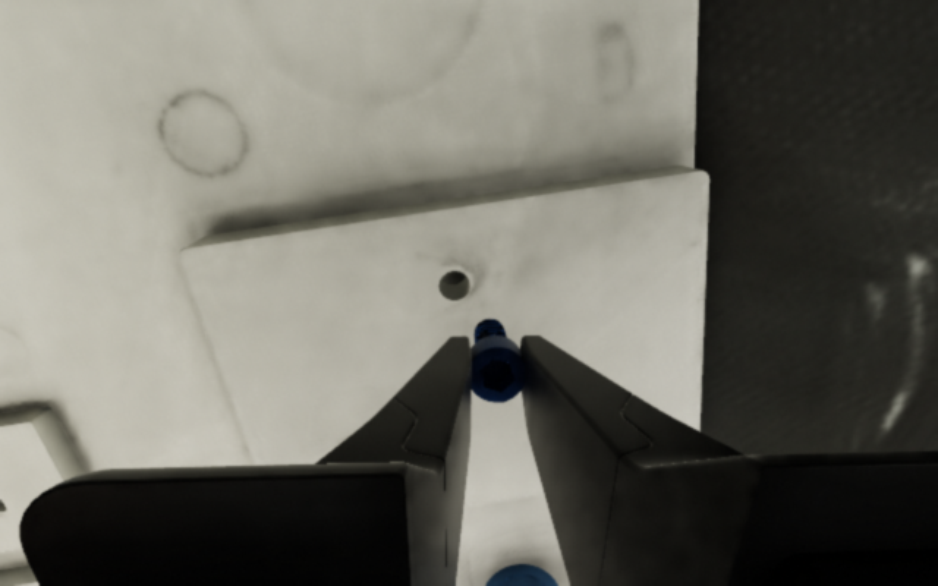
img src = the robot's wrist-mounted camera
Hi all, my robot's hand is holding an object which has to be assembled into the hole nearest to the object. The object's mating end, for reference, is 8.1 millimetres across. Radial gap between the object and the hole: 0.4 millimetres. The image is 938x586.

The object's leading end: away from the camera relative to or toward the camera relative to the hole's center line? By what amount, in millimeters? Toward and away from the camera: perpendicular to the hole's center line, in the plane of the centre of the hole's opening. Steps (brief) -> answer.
Leading end at (489, 332), hole at (454, 285)
Gap along the axis ≈ 18.3 mm
Pushed straight in, it lands at (483, 306)
Its miss has a component of 25.4 px away from the camera
Scale that way ≈ 3.14 px/mm
Offset = 25.4 / 3.14 = 8.1 mm
So: 8.1 mm away

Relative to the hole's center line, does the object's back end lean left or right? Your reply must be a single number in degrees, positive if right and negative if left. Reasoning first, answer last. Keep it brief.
Leading end at (489, 332)
20 mm back along its center line: (494, 361)
If it were straight, that would be at (498, 370)
The difference has a component of 2.2 px left
At about 4.41 px/mm, that's 2.2 / 4.41 = 0.5 mm
Its back end leans asin(0.5 / 20) = 1° that way, so its leading end points right
So: -1

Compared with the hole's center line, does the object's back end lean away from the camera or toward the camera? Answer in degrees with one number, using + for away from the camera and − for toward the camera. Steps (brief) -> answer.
If it were straight, the object would be seen about 26° from end-on
It's seen about 19° from end-on
Its back end leans 26 - 19 = 7° toward the camera, so its leading end points away from the camera
So: -7
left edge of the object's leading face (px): (474, 335)
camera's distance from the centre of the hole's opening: 14.6 cm
